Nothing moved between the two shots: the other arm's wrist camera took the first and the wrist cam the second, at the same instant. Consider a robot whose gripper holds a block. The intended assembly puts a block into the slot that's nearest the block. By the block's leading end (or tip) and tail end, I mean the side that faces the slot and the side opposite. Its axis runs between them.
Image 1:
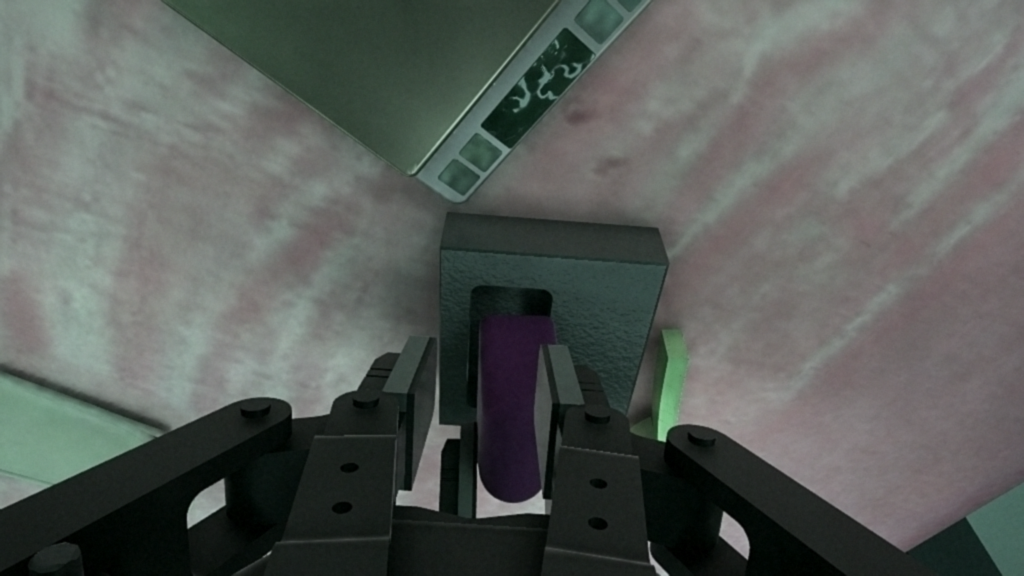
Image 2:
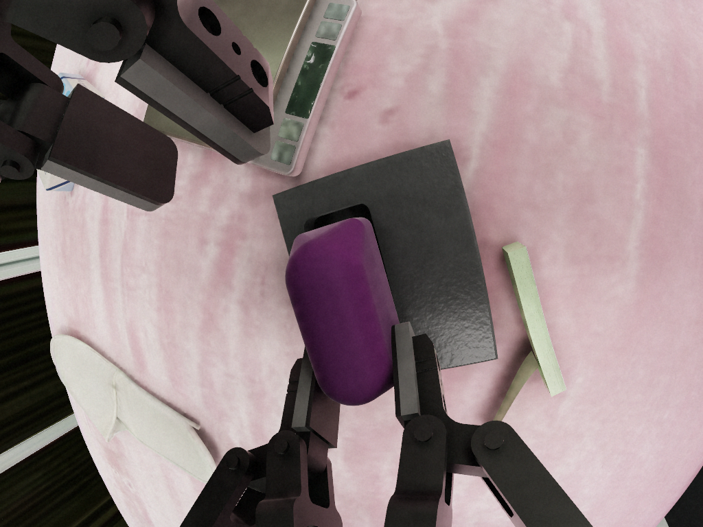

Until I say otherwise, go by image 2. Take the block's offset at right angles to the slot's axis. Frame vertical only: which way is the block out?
Toward the bottom
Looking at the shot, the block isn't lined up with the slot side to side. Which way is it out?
Right
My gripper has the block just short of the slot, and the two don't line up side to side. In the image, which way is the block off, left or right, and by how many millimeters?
Right, 4.4 mm
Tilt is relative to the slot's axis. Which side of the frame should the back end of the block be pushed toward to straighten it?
Left
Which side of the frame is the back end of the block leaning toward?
Right
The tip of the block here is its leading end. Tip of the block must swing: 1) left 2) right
2
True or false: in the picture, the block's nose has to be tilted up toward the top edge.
True
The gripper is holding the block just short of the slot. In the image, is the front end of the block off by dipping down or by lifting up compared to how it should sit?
down
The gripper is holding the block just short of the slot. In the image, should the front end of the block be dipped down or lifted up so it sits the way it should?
up
